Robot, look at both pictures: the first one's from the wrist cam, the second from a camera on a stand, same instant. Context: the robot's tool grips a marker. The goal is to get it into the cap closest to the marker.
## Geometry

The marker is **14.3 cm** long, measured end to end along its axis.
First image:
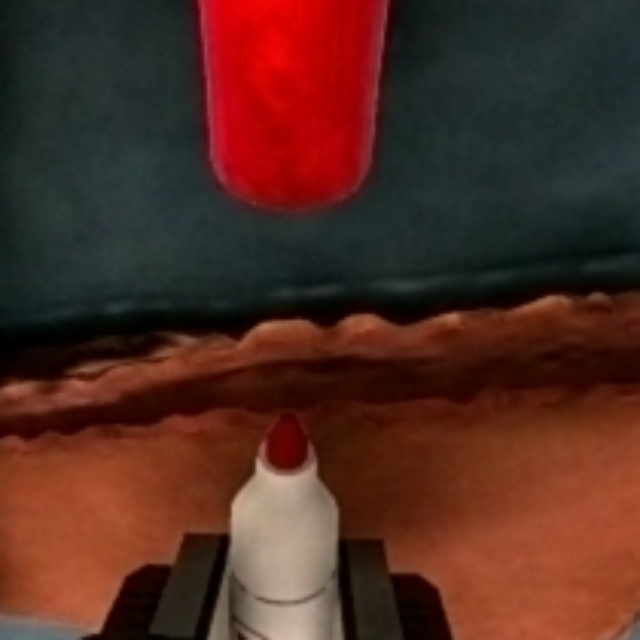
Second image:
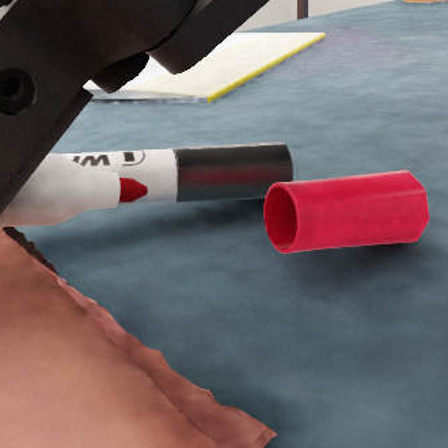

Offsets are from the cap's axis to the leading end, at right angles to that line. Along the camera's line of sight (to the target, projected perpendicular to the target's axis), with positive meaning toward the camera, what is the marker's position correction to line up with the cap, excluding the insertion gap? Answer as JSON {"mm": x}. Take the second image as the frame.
{"mm": -3}

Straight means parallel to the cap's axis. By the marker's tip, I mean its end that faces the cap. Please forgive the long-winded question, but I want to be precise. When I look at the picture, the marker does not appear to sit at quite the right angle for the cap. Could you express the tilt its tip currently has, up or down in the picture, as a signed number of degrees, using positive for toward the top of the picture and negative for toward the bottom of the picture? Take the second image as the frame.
-5°

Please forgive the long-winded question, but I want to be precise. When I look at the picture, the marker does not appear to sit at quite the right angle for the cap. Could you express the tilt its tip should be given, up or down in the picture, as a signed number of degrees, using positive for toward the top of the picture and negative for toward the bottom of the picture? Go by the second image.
+5°

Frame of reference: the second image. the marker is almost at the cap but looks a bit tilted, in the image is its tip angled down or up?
its tip is angled down.

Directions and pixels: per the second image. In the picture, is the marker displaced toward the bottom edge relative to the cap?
No

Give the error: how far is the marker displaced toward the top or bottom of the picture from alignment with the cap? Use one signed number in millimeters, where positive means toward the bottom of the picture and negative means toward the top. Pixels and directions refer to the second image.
-8 mm

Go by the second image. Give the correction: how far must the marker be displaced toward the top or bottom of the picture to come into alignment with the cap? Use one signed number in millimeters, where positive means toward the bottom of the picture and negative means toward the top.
+8 mm
